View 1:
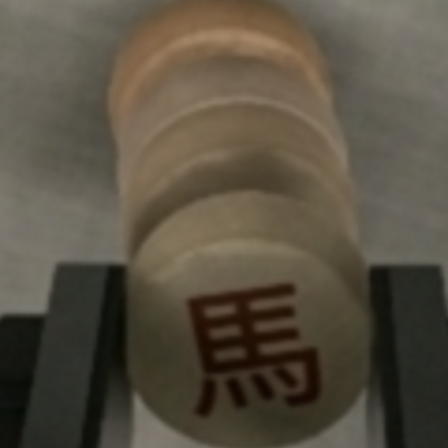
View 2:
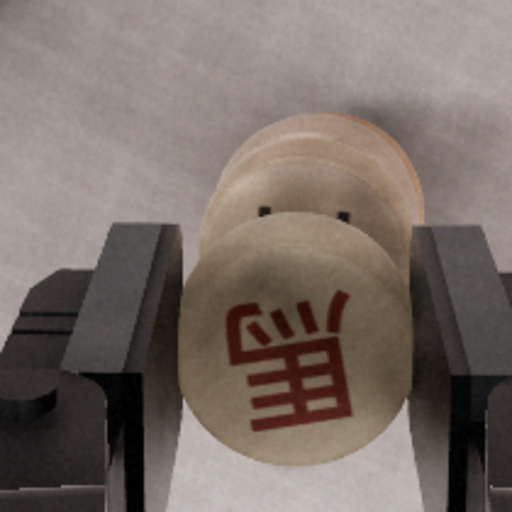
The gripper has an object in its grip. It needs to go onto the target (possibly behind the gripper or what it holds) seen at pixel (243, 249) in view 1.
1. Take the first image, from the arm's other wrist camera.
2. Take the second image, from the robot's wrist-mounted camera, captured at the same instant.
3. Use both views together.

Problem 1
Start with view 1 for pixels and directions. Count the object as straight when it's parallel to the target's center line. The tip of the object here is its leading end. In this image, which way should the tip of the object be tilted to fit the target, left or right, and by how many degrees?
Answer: Left, 5 degrees

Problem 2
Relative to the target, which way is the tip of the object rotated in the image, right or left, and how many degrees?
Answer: Right, 5 degrees

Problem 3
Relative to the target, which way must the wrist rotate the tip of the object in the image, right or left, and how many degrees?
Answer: Left, 5 degrees

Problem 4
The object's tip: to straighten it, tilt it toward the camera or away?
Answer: Toward, by 4°.

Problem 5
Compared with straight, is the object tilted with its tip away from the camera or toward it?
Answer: It's tilted with its tip away from the camera.

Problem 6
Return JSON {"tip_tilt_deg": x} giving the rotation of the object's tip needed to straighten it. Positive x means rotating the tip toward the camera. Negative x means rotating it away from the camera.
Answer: {"tip_tilt_deg": 4}

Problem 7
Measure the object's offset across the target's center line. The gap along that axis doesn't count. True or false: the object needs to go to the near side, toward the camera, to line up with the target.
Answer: False

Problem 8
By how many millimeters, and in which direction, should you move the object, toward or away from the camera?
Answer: 2.4 mm away from the camera

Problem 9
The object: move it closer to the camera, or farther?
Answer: Farther
